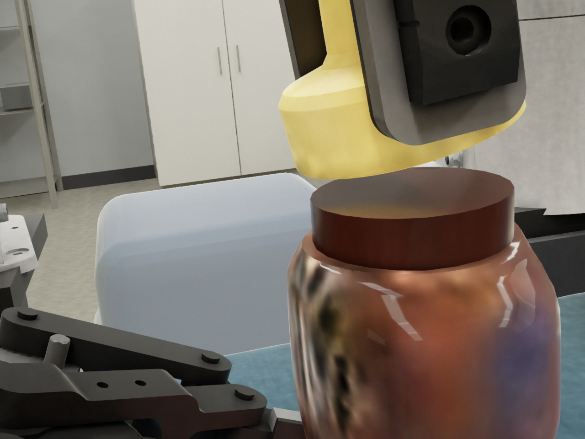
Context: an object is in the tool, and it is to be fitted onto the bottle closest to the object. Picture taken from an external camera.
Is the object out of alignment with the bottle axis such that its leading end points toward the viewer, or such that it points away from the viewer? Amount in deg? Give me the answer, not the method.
5° away
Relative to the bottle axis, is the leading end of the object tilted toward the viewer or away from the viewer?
away
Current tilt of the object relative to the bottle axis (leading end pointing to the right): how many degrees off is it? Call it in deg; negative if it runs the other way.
13
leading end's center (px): [407, 136]
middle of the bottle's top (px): [409, 188]
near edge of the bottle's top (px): [410, 216]
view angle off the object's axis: 75°
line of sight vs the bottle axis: 76°
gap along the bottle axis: 10 mm
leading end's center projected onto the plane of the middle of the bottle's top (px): [410, 188]
